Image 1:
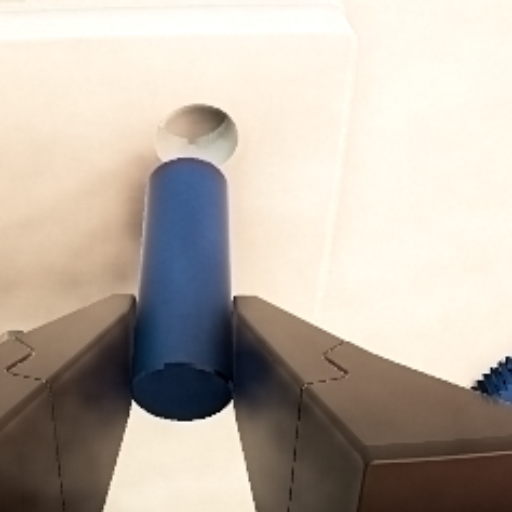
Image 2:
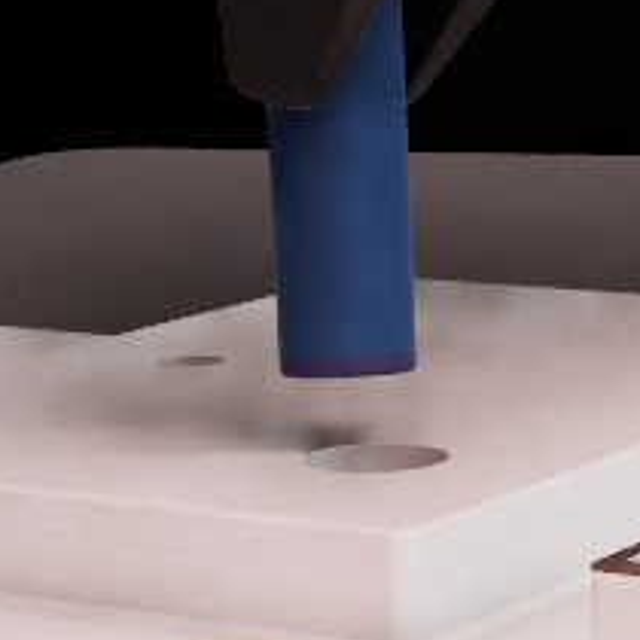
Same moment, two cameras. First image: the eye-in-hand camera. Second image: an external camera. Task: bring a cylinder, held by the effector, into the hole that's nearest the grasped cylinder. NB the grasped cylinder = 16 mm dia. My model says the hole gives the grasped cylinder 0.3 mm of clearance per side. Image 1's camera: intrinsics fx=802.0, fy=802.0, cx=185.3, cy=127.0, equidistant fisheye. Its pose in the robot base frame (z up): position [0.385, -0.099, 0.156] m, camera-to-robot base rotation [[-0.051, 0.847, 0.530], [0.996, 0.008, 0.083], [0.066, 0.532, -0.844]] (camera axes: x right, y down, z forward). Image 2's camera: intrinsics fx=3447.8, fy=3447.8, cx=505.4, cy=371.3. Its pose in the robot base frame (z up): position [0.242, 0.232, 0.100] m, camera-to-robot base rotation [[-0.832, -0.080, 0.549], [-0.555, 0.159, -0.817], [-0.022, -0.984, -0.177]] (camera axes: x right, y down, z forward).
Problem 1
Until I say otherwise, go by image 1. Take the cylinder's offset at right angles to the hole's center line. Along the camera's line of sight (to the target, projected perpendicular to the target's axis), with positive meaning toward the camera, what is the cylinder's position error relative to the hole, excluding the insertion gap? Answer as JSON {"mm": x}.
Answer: {"mm": -4.7}
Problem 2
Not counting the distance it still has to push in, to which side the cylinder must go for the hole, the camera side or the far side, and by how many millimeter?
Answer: To the camera side, 4.7 mm.
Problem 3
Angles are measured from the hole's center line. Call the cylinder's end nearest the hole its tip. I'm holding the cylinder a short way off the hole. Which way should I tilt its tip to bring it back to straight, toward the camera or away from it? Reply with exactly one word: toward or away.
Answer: away
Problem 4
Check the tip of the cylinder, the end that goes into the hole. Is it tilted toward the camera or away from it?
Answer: Toward the camera
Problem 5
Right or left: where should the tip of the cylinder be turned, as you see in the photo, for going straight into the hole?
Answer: left
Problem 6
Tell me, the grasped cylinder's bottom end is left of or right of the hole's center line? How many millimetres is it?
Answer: 3.0 mm left
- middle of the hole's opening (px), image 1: (196, 140)
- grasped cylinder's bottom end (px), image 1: (187, 187)
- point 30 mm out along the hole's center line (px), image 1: (210, 235)
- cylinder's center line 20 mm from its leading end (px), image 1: (185, 260)
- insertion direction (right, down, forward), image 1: [-0.07, -0.53, 0.84]
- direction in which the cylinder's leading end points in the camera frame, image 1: [0.02, -0.59, 0.80]
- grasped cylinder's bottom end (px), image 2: (348, 373)
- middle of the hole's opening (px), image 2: (375, 457)
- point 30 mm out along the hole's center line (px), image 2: (368, 199)
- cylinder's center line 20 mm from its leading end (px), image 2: (340, 201)
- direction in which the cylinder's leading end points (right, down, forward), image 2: [0.04, 1.00, 0.07]
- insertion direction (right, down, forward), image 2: [0.02, 0.98, 0.18]
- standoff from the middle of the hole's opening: 9.1 mm
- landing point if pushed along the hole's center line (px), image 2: (350, 449)
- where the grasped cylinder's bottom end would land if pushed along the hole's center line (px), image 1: (184, 161)
